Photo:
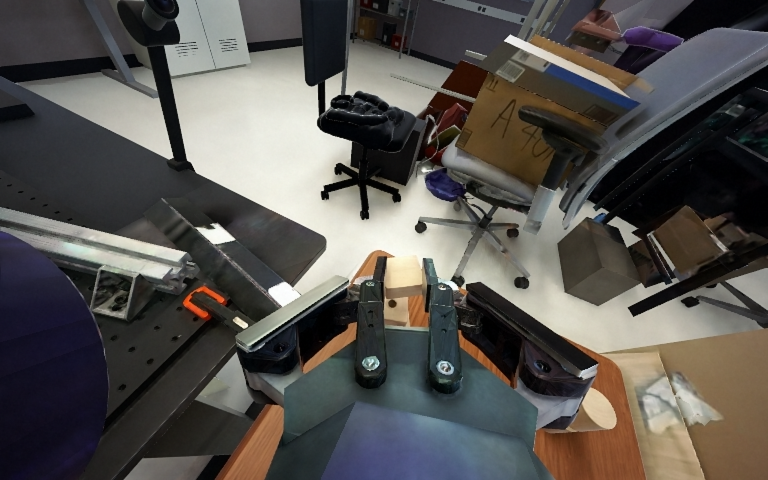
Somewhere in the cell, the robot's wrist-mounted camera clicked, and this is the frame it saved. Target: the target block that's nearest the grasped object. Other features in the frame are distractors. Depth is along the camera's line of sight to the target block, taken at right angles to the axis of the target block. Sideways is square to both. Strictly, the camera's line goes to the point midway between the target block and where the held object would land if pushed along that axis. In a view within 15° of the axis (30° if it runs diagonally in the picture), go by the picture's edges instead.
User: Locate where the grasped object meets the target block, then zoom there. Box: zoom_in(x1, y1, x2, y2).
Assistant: zoom_in(350, 230, 450, 330)
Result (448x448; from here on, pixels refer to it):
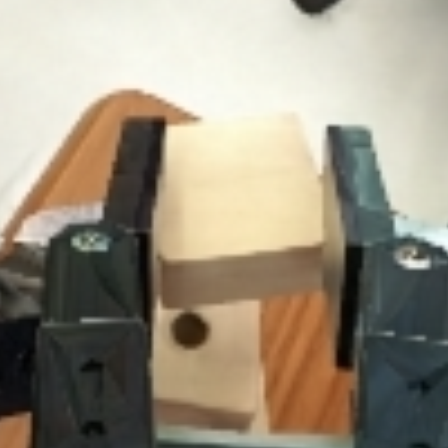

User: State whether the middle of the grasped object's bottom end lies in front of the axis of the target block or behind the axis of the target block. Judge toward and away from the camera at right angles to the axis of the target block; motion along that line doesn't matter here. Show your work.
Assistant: Leading end at (229, 232), target block at (190, 329)
Gap along the axis ≈ 34.8 mm
Pushed straight on, it lands at (191, 322)
Its miss has a component of 6.8 px away from the viewer
Scale that way ≈ 4.43 px/mm
Offset = 6.8 / 4.43 = 1.5 mm
Answer: Behind

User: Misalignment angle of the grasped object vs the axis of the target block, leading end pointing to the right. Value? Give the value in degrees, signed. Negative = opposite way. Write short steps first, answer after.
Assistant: Leading end at (229, 232)
10 mm back along its center line: (232, 198)
If it were straight, that would be at (242, 202)
The difference has a component of 11.7 px to the left
At about 5.87 px/mm, that's 11.7 / 5.87 = 2.0 mm
Its top leans asin(2.0 / 10) = 12° that way, so its leading end points to the right
Answer: 12

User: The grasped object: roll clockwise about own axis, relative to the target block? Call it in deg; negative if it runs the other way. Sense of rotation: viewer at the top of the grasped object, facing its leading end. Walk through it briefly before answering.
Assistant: Across its leading end, its midline runs from (147, 243) to (311, 222)
Matched to the target block, that would run from (146, 228) to (314, 237)
So it's rolled about 12° anticlockwise
Answer: -12

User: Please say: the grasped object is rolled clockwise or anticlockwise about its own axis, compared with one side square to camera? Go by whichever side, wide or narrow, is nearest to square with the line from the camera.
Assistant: Anticlockwise

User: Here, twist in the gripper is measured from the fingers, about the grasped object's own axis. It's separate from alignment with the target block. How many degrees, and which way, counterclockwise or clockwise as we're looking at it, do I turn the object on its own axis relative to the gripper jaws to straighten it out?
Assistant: 12 degrees clockwise

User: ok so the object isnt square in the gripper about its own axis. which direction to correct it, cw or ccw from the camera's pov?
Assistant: cw

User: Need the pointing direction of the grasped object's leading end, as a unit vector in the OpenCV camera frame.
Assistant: [0.02, 0.72, 0.70]

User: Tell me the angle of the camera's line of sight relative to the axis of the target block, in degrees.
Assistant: 29 degrees

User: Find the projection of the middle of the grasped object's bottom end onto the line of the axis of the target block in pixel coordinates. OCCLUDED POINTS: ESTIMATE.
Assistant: (228, 240)

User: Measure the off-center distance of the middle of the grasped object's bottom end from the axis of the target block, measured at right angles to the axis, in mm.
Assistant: 1.6 mm
